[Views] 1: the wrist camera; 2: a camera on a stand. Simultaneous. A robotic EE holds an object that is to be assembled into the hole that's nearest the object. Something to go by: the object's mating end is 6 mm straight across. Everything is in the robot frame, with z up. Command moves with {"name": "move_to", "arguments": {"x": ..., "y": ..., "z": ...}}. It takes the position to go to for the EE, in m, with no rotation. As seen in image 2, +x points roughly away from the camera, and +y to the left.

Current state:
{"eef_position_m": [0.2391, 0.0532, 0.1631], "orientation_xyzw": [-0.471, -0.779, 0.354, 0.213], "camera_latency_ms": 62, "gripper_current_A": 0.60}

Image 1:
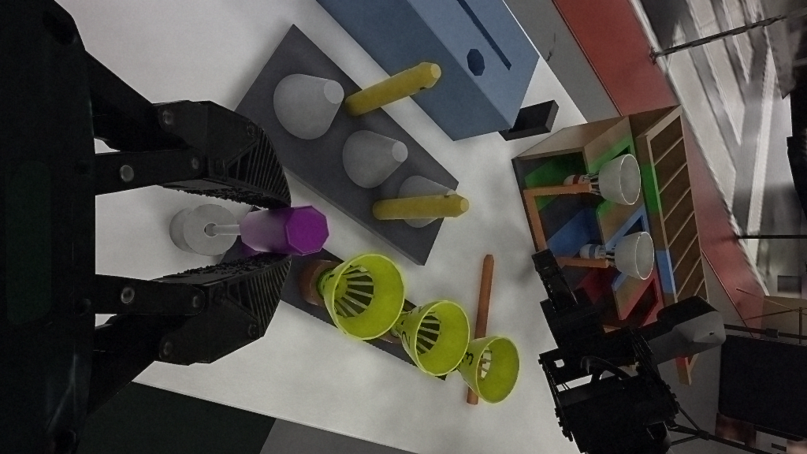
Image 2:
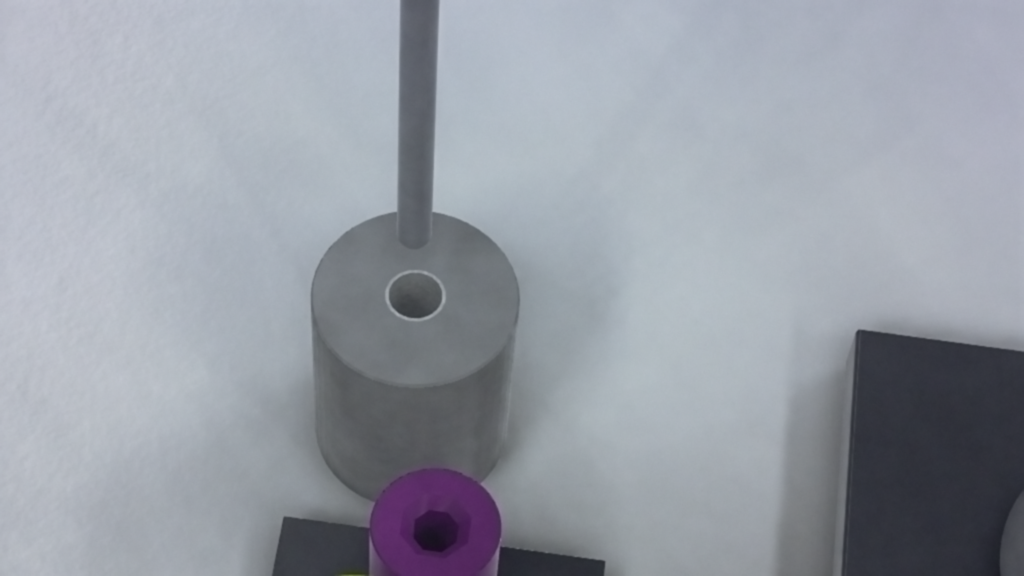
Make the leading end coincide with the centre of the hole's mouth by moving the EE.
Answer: {"name": "move_to", "arguments": {"x": 0.2377, "y": 0.0525, "z": 0.1471}}
